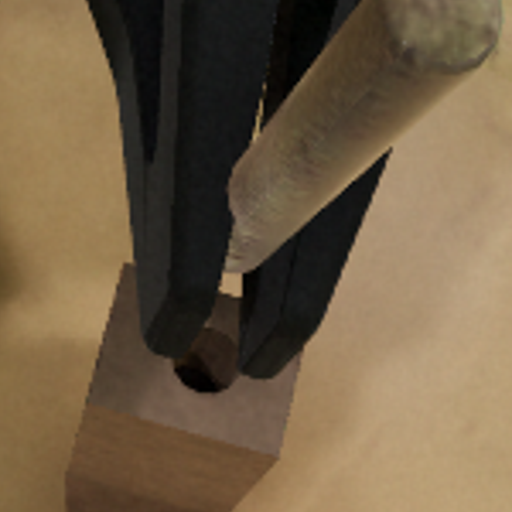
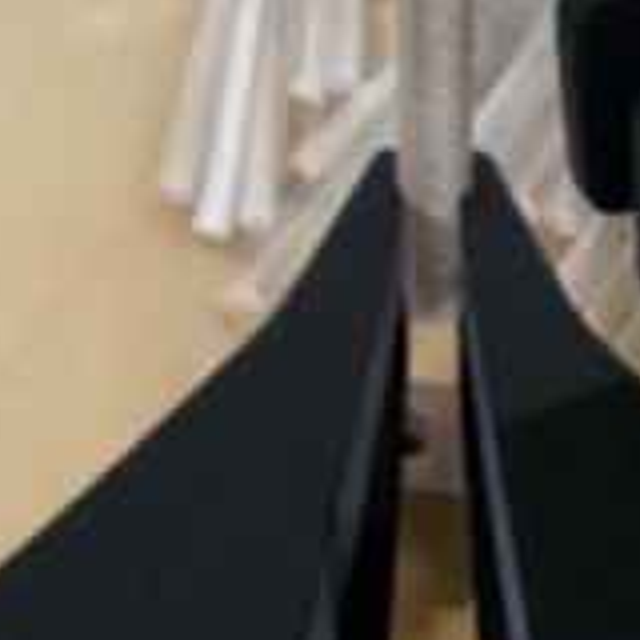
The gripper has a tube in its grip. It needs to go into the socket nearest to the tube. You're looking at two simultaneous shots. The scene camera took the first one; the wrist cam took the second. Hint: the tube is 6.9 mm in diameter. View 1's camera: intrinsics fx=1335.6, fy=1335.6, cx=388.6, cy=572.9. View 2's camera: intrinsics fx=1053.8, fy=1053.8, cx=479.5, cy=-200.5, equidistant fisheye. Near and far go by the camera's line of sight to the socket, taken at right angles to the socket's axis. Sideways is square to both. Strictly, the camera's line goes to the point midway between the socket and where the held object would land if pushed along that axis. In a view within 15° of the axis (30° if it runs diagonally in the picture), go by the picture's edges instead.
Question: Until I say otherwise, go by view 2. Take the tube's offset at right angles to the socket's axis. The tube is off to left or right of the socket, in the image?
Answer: Right

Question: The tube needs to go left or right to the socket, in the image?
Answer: Left

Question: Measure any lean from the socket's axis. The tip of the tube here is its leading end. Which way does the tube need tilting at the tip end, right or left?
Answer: Left

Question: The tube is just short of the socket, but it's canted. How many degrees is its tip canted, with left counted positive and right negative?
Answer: -3°

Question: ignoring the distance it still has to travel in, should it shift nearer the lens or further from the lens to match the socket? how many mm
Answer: further from the lens, 1.9 mm

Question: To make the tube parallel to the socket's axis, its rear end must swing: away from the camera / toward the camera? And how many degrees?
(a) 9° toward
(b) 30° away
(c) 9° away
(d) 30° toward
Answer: a

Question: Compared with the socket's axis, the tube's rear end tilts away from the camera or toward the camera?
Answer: Away

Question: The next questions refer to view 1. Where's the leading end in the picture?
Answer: [231, 236]

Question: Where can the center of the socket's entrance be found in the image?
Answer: [206, 360]

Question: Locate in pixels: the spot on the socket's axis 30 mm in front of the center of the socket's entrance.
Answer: [261, 258]

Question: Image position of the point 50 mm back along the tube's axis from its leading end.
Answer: [422, 30]

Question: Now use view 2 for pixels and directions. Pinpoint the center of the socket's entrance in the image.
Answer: [400, 432]

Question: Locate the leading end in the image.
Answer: [434, 304]

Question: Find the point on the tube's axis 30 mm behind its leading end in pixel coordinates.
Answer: [434, 46]

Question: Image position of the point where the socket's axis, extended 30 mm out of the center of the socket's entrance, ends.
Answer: [408, 278]

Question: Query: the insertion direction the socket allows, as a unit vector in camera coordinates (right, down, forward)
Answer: [-0.08, 0.92, 0.39]

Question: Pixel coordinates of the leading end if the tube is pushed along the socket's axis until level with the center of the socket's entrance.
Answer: [422, 447]

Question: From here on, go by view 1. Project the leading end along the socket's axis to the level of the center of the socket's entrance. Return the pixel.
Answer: [184, 337]

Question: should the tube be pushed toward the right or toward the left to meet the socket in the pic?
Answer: toward the right
